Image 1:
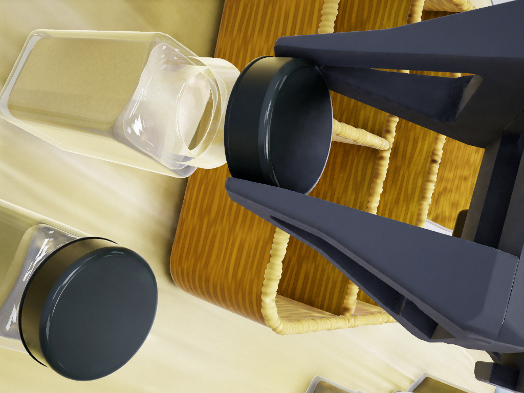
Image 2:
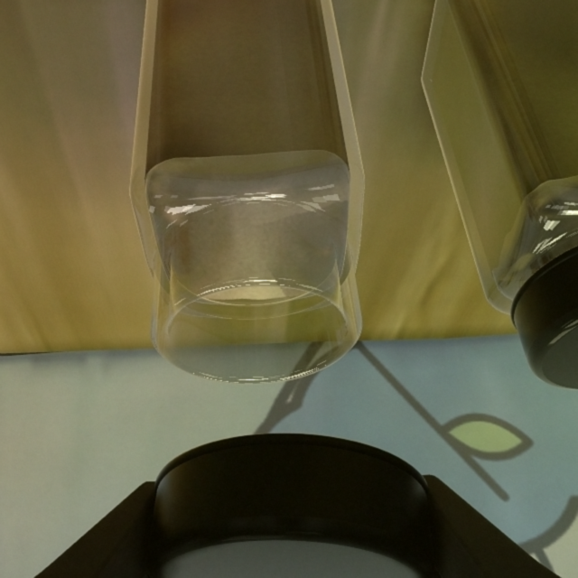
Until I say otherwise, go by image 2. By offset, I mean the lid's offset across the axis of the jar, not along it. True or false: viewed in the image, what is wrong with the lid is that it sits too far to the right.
True
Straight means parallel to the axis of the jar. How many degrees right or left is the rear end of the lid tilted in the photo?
6.1° left.
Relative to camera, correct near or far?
Near
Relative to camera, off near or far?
Far
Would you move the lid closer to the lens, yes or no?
Yes
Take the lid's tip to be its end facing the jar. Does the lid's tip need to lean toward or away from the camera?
It needs to lean toward the camera.
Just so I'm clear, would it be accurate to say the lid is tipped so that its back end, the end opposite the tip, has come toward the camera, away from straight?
Yes
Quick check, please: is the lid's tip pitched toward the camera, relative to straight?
No
